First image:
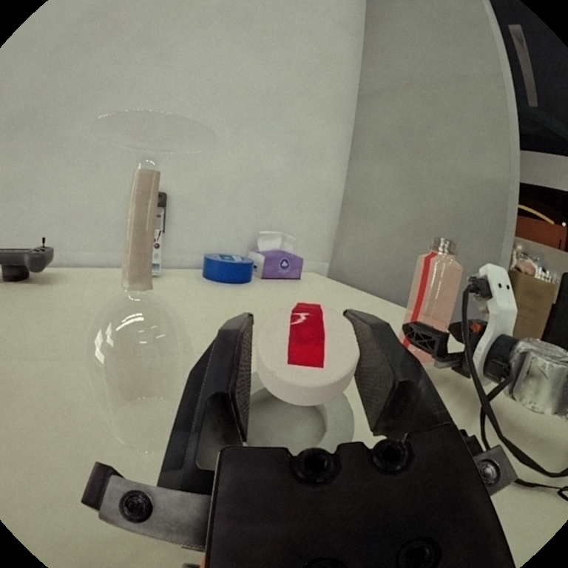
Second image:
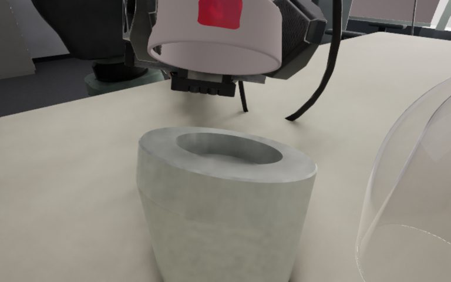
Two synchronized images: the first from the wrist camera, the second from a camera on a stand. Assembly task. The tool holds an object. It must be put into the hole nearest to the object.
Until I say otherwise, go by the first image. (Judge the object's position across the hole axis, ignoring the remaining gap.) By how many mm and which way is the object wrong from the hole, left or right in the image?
10 mm right

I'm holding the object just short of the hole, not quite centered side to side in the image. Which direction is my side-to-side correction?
Leftward.

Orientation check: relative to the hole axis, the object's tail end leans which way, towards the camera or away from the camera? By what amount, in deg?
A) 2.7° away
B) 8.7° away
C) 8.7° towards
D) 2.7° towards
C

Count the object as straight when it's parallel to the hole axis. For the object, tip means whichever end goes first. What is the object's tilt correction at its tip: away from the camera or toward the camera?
The tip needs 8.7° toward the camera.

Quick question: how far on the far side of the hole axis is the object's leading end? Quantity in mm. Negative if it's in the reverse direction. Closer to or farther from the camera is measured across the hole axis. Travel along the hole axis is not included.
11

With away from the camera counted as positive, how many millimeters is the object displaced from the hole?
11 mm
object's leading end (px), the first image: [306, 360]
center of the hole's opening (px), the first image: [282, 418]
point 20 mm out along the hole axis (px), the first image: [281, 395]
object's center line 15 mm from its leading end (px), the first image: [309, 337]
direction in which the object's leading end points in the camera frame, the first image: [-0.01, 0.76, 0.64]
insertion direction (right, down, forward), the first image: [0.03, 0.85, 0.52]
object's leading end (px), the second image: [215, 62]
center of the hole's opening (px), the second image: [228, 145]
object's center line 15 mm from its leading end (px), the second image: [219, 12]
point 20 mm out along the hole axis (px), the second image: [237, 93]
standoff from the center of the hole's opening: 29 mm
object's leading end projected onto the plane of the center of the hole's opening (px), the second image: [202, 150]
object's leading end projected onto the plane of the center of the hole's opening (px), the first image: [304, 398]
